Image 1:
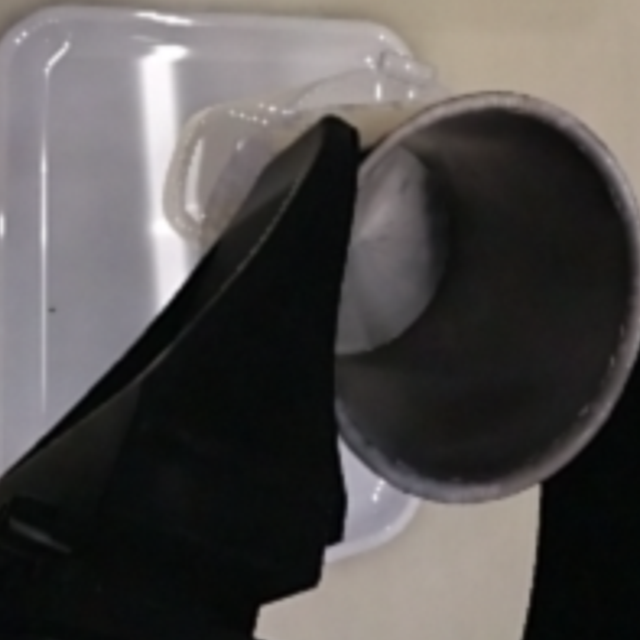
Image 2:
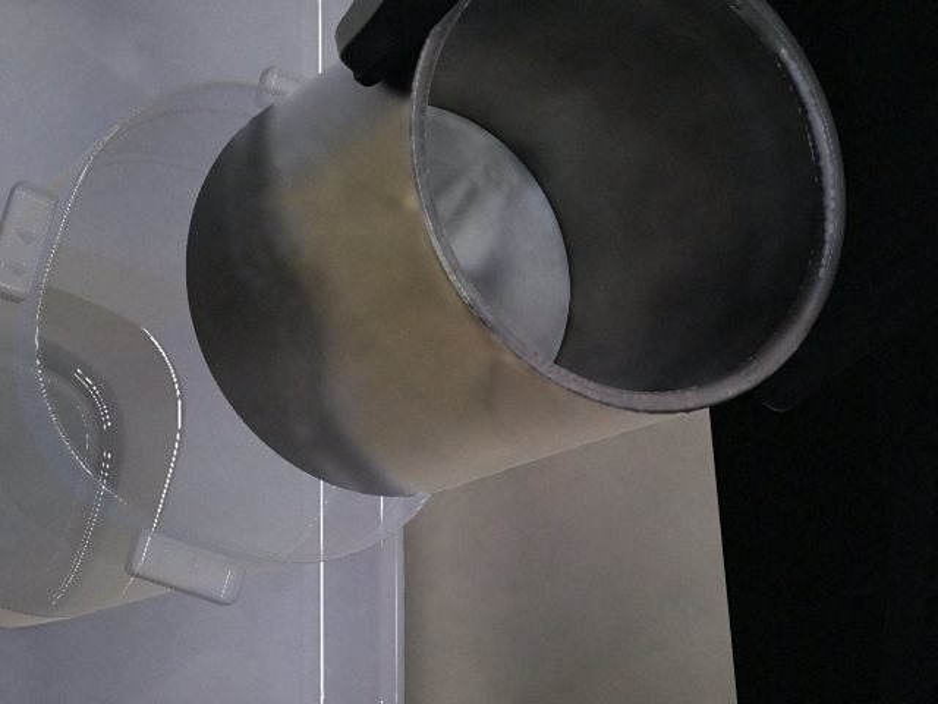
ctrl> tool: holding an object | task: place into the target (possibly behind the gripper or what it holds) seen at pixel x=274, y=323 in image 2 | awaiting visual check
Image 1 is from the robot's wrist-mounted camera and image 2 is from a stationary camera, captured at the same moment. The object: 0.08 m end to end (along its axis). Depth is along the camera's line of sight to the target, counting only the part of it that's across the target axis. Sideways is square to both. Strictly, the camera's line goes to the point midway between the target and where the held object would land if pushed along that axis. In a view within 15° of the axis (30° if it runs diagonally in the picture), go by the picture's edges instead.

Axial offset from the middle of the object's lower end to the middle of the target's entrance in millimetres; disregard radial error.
4 mm
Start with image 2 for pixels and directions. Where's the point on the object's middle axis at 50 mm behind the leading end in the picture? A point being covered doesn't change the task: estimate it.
(533, 213)
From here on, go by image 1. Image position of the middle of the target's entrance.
(388, 204)
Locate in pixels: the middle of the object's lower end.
(334, 236)
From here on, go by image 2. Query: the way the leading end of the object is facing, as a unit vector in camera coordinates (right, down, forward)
[-0.47, 0.19, 0.86]
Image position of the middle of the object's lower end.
(384, 286)
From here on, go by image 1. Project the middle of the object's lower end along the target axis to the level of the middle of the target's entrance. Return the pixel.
(329, 234)
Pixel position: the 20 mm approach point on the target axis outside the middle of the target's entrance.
(421, 210)
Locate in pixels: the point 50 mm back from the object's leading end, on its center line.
(422, 265)
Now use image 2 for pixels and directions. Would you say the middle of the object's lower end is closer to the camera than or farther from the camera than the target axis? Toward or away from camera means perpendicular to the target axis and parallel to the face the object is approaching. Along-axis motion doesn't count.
farther
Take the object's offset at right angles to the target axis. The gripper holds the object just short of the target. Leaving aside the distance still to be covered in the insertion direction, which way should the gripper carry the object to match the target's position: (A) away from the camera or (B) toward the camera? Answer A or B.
B
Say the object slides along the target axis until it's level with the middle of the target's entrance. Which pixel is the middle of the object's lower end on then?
(373, 291)
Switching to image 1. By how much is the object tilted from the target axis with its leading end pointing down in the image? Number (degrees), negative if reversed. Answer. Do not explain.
-1
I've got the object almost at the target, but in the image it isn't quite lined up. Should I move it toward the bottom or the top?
top
